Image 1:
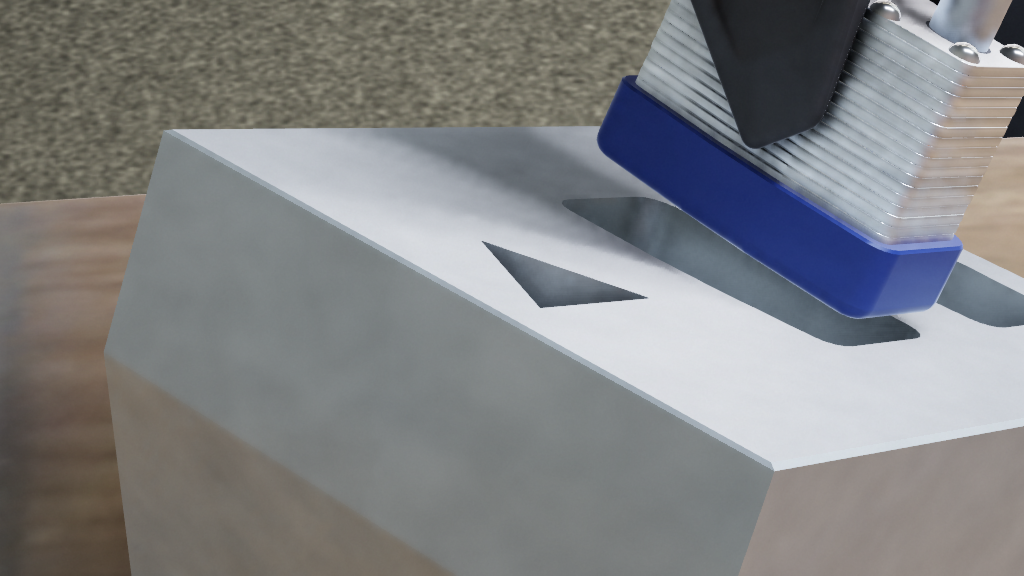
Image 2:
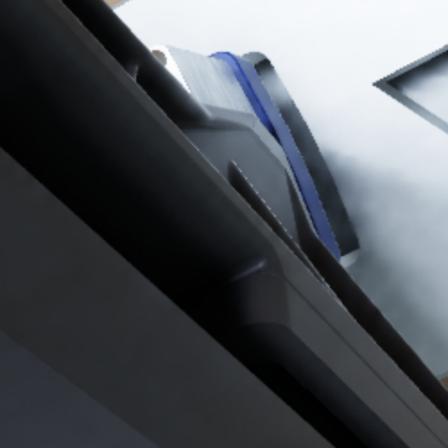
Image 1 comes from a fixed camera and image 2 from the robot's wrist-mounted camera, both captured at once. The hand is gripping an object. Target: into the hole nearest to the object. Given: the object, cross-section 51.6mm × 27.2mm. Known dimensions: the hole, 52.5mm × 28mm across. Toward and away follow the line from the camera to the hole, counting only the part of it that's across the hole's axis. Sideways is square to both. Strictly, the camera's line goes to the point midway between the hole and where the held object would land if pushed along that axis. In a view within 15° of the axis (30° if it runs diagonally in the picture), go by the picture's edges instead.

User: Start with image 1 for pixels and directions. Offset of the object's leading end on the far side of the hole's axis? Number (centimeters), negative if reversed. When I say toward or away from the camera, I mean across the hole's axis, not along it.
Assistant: 0.14
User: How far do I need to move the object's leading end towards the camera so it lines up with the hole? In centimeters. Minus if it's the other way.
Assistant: 0.14
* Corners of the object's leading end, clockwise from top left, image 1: [577, 145], [680, 143], [941, 315], [846, 326]
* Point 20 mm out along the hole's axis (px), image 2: [235, 186]
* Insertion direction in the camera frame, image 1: [-0.29, 0.92, 0.28]
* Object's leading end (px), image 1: [758, 230]
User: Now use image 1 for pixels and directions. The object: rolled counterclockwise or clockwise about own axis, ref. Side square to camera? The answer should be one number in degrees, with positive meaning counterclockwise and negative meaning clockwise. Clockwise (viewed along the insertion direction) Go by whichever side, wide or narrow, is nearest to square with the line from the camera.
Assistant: -28
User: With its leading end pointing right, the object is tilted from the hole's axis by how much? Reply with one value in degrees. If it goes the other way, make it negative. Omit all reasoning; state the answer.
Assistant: -6
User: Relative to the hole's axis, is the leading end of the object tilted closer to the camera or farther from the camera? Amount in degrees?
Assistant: Farther, 3 degrees
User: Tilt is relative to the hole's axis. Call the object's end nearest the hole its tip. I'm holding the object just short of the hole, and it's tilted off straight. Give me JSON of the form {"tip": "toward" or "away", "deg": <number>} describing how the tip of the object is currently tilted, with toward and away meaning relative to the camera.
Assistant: {"tip": "away", "deg": 3}
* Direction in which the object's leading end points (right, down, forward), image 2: [0.28, 0.14, 0.95]
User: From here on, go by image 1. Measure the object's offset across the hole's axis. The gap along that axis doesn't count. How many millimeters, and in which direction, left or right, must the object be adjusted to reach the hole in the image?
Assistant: 1.0 mm, left
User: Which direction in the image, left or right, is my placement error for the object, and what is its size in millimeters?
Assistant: Right, 1.0 mm
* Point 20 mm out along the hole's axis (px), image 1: [782, 138]
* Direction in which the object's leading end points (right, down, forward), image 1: [-0.38, 0.86, 0.34]
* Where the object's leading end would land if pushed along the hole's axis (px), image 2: [257, 176]
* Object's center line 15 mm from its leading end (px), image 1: [801, 138]
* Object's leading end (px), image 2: [249, 180]
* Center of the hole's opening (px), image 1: [738, 267]
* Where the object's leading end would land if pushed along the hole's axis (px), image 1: [746, 267]
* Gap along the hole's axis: 0.59 cm
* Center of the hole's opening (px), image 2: [264, 173]
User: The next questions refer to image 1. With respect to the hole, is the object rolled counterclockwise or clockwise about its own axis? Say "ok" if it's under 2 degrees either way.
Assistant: ok
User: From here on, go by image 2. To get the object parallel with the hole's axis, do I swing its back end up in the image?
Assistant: No
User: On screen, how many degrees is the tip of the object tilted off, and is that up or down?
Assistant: 7°, down
